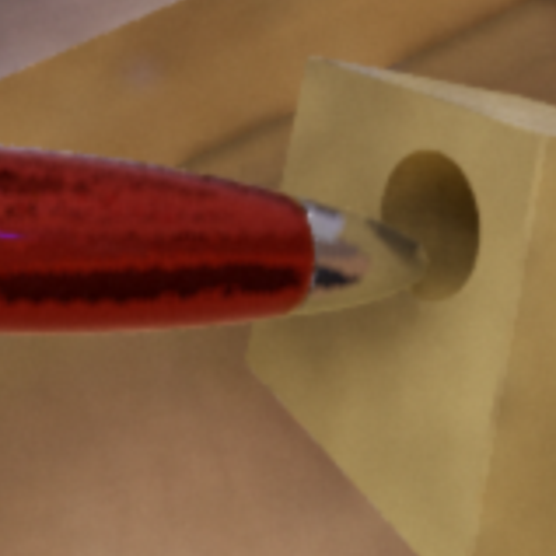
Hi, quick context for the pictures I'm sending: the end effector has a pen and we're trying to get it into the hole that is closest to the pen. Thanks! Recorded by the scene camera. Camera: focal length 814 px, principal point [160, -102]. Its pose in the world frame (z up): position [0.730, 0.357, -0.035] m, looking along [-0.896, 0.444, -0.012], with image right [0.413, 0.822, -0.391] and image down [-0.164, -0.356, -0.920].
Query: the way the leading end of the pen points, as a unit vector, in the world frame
[-0.01, 0.83, -0.55]
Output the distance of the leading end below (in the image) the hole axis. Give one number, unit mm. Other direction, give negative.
+3.4
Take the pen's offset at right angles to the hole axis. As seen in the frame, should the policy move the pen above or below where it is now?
Above
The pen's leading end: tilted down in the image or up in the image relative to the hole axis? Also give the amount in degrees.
Up, 1°
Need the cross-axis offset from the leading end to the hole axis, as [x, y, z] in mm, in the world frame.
[-0.2, 1.9, 2.8]
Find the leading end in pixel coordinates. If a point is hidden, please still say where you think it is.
[415, 259]
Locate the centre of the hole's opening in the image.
[426, 223]
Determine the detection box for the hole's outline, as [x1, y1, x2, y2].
[380, 149, 480, 301]
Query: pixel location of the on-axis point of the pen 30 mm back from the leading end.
[126, 243]
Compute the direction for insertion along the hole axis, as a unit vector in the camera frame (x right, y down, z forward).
[0.90, 0.23, 0.37]
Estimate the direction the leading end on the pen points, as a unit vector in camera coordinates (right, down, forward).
[0.90, 0.22, 0.39]
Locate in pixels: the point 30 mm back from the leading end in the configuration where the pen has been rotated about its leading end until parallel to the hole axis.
[126, 234]
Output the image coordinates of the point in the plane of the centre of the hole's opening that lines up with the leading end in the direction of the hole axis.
[425, 260]
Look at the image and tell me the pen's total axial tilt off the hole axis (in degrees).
1°
